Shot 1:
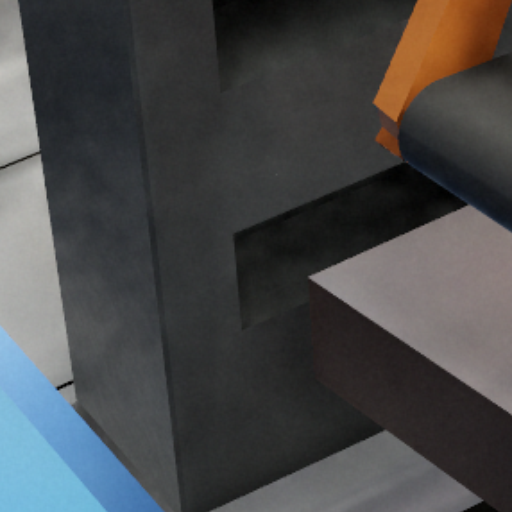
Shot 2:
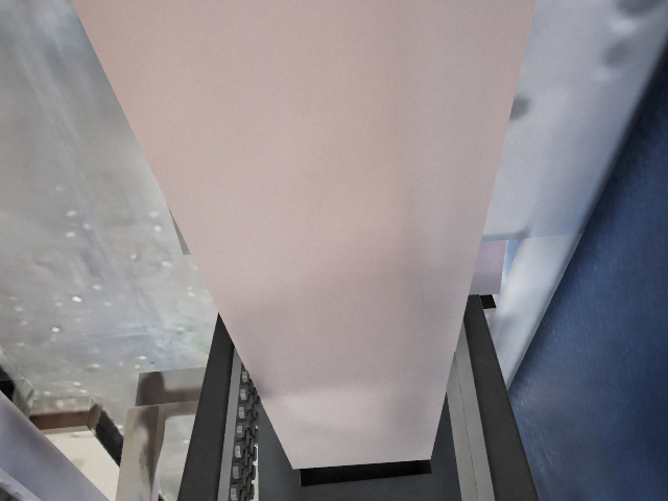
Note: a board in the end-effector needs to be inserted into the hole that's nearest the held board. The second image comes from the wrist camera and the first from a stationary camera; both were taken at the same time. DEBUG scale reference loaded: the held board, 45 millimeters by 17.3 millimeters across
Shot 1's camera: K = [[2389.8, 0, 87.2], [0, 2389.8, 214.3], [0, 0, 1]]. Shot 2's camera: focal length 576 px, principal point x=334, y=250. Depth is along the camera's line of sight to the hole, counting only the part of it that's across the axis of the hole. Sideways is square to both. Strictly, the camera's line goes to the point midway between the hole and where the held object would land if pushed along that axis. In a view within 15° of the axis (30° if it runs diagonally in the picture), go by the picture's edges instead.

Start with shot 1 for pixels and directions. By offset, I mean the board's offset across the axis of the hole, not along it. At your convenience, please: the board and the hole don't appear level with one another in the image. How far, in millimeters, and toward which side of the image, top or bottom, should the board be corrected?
Toward the bottom, 2 mm
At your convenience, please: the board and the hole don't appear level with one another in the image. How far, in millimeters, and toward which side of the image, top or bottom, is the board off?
Toward the top, 2 mm
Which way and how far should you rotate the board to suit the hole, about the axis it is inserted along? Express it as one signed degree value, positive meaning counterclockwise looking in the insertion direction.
+3°
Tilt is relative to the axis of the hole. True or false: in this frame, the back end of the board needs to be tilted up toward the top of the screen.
False
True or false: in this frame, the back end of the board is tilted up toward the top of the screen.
True
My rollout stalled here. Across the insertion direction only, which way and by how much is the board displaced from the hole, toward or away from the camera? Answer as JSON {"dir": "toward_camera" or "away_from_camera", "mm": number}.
{"dir": "away_from_camera", "mm": 1}
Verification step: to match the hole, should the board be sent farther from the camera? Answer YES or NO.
NO
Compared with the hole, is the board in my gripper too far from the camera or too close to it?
It's too far from the camera.
